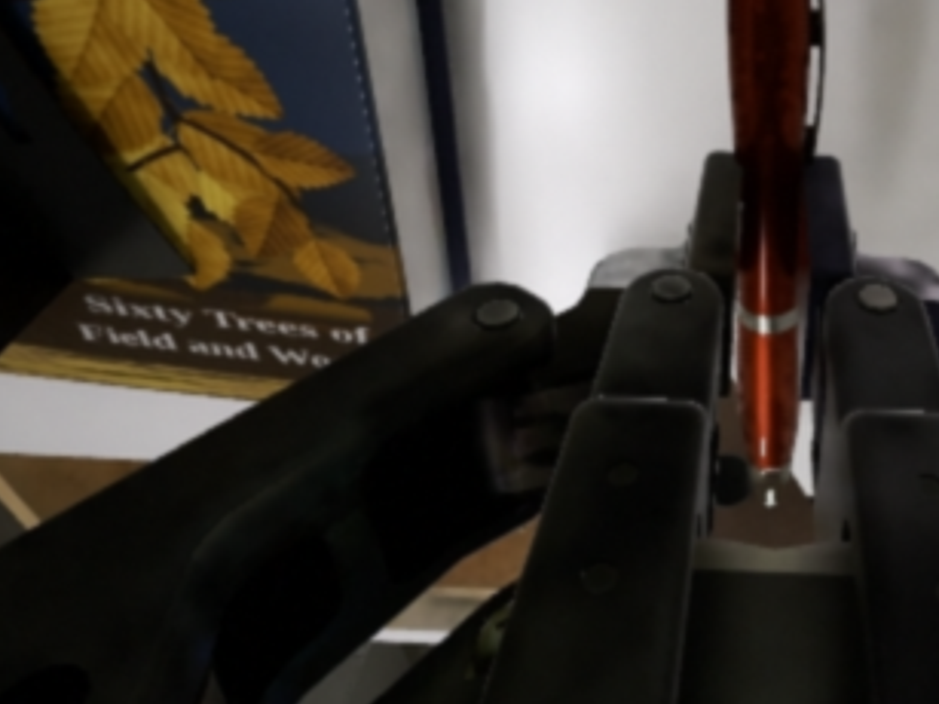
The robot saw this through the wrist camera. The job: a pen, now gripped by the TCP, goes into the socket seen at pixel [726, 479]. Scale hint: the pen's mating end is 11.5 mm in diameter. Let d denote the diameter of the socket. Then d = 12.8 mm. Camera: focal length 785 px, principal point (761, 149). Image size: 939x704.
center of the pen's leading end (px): (769, 498)
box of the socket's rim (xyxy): [699, 455, 753, 505]
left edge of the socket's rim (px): (699, 480)
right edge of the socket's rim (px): (753, 478)
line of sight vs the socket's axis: 31°
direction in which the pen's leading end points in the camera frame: [0.01, 0.87, 0.49]
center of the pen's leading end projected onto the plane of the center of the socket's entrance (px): (769, 520)
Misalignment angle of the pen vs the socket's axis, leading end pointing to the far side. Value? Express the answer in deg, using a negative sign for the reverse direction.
-7
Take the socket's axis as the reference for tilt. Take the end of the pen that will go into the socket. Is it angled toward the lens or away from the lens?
Toward the lens
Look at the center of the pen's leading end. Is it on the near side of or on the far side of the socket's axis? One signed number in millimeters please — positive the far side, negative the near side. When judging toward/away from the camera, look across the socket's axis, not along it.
-10.2
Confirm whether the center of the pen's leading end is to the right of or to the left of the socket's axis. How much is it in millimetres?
right, 9.7 mm
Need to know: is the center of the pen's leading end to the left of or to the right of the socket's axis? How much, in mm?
right, 9.7 mm
